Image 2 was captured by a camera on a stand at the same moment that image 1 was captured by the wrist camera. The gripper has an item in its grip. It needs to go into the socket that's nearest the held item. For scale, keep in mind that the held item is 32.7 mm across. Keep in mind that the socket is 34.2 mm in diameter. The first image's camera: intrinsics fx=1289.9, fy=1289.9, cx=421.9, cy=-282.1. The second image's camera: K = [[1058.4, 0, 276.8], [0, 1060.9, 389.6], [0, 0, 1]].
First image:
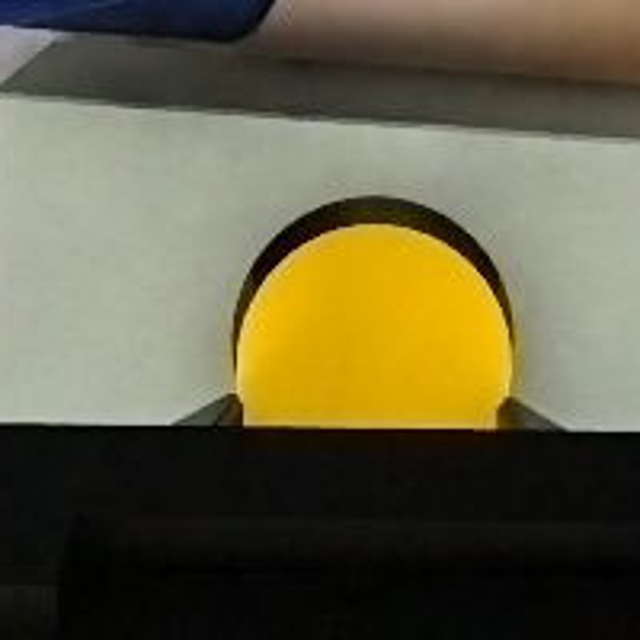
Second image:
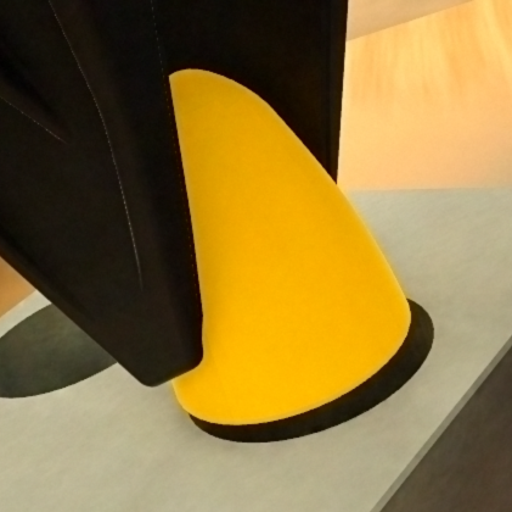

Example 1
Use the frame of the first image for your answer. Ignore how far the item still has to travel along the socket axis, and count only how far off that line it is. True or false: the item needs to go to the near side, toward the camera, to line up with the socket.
True
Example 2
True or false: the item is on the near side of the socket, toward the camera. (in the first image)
False
